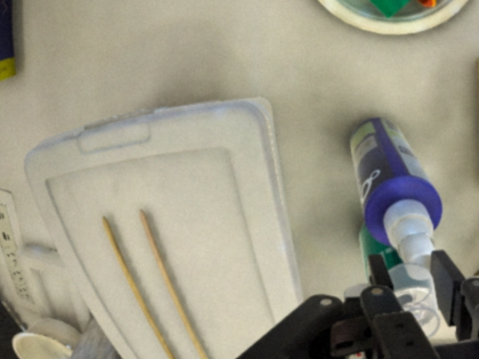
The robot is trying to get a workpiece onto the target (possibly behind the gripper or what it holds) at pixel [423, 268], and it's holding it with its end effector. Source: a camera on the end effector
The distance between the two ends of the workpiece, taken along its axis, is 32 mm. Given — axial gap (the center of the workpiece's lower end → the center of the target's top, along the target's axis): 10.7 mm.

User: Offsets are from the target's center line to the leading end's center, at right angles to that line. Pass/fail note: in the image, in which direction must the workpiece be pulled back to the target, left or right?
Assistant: Right
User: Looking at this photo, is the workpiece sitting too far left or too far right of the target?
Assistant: It's sitting too far left.
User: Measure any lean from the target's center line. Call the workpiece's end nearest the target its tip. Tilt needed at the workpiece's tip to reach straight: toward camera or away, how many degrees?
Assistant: Toward, 11°
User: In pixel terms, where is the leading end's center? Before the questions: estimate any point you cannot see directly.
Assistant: [406, 285]
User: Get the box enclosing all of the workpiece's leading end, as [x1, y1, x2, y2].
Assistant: [380, 262, 432, 307]
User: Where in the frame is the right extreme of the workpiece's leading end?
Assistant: [432, 276]
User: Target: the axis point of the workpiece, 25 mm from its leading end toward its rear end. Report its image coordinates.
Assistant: [415, 316]
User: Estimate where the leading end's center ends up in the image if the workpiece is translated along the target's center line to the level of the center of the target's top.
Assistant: [402, 271]
